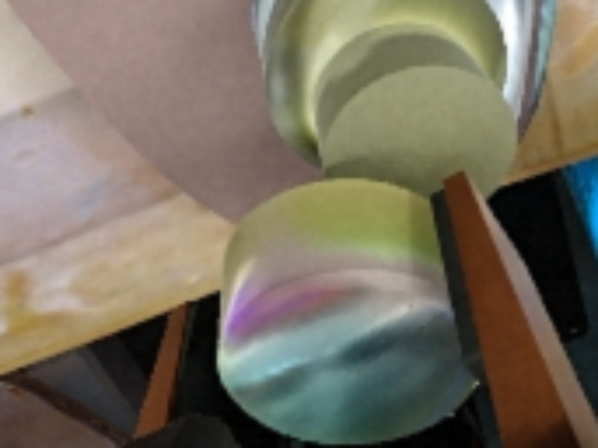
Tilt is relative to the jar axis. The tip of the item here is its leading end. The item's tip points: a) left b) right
b
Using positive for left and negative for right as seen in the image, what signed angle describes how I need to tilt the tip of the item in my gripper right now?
5.7°
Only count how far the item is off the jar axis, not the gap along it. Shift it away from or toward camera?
Toward
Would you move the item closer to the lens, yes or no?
Yes
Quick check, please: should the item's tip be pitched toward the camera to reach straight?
No
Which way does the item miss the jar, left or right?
left
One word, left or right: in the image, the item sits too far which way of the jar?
left
